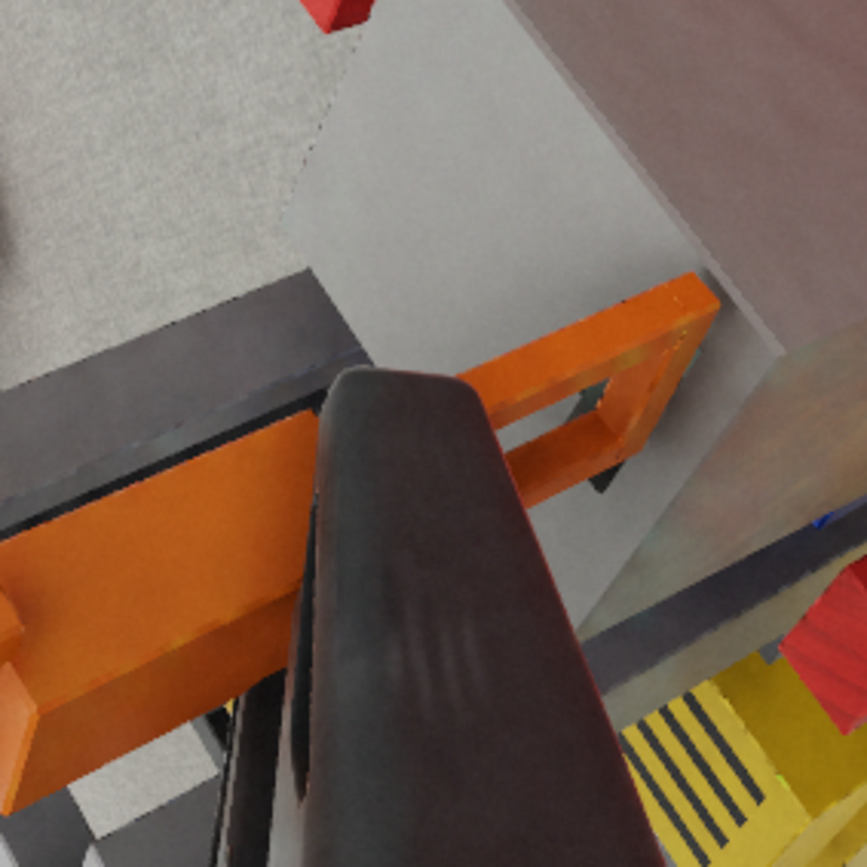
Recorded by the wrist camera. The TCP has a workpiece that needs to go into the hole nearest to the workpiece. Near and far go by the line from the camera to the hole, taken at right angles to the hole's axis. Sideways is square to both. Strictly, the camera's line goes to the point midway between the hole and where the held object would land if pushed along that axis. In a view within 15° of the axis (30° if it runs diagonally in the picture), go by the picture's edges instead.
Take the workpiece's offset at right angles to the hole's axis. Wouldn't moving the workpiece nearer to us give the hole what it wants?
No
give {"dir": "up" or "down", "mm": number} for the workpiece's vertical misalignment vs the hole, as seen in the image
{"dir": "up", "mm": 0.8}
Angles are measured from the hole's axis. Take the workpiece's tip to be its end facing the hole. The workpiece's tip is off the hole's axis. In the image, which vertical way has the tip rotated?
Up
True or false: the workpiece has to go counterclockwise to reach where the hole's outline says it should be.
False.
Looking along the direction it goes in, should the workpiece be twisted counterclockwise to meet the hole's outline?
No.
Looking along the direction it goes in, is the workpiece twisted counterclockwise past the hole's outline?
Yes.
